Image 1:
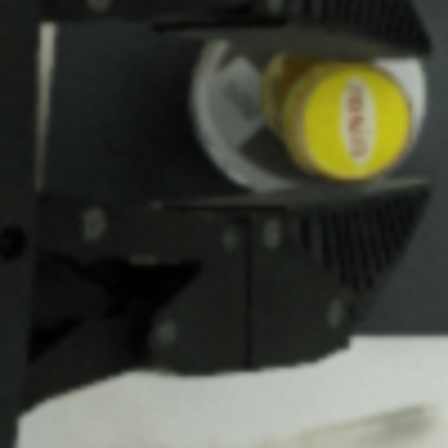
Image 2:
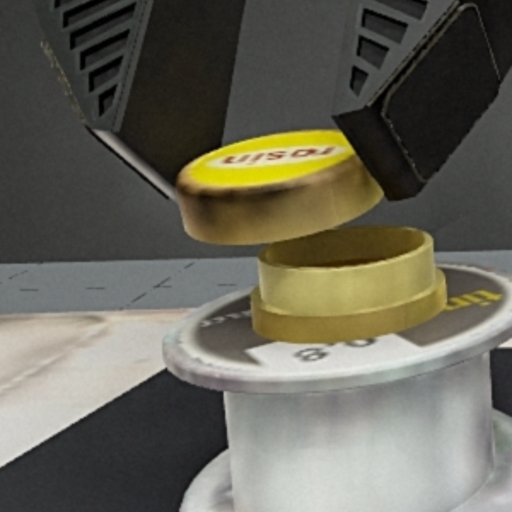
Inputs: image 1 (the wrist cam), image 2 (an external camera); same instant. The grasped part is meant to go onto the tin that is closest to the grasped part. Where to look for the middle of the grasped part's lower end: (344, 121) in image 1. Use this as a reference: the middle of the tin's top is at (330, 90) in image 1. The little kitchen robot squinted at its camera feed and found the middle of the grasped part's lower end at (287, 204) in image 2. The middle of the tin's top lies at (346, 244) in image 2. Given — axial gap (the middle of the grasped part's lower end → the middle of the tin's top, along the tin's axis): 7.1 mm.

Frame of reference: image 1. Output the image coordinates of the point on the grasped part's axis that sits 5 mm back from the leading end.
(352, 121)
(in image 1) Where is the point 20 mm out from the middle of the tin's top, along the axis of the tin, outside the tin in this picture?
(347, 83)
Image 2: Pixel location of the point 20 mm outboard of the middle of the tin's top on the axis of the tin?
(337, 118)
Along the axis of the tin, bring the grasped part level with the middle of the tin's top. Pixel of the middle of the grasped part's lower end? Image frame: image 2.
(291, 249)
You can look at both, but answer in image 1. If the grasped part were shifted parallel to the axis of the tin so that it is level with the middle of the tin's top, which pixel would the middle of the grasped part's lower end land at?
(338, 123)
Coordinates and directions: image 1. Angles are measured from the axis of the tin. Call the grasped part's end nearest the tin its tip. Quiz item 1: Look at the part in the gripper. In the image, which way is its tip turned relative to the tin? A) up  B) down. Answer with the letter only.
A
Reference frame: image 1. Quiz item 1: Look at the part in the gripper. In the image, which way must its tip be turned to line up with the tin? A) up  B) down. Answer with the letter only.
B
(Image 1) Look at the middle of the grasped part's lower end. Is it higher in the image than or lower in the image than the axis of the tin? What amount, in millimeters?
Lower, 8.2 mm
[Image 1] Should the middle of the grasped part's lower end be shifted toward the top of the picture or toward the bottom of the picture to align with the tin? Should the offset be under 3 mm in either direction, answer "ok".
Up
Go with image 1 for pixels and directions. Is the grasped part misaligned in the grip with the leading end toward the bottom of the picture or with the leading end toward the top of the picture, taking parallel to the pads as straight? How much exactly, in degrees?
Can't tell exactly from this view: somewhere between 22 deg up and 11 deg down. I'd look again from closer, or from another side.
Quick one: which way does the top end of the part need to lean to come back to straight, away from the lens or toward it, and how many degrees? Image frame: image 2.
Away from the lens, 8°
